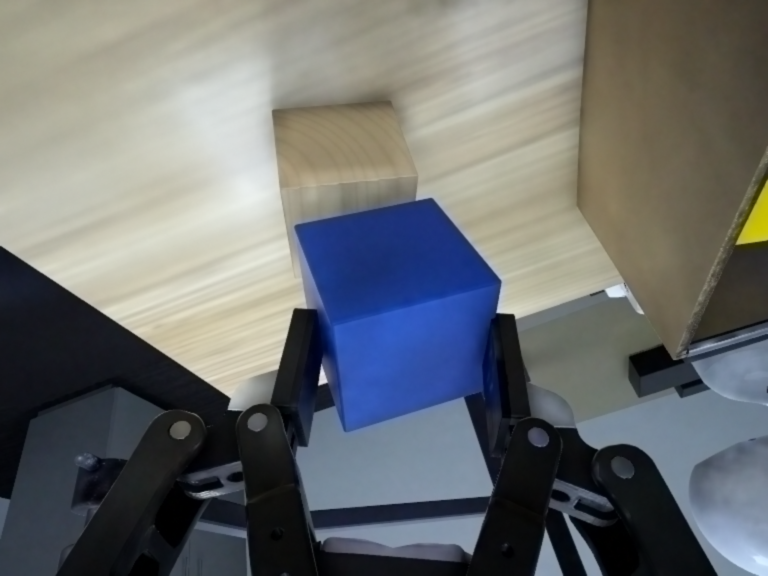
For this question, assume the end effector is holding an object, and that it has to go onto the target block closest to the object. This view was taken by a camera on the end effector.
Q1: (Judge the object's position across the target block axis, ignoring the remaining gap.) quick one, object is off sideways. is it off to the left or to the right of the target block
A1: to the right
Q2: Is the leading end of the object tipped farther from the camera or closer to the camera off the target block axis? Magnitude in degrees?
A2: Farther, 10.6°
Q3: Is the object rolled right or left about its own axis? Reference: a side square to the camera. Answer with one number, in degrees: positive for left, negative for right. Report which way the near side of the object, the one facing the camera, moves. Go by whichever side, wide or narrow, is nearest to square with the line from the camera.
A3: -19.4
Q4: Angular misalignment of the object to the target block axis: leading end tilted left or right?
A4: Left
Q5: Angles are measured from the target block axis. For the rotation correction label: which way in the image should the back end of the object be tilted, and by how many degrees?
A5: Left, 9.5°
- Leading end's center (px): [368, 267]
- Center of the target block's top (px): [351, 231]
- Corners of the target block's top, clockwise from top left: [278, 188], [419, 174], [409, 265], [294, 280]
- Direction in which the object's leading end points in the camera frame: [-0.33, -0.61, 0.72]
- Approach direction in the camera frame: [-0.19, -0.78, 0.60]
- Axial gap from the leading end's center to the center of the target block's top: 19.1 mm
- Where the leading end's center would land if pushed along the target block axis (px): [359, 231]
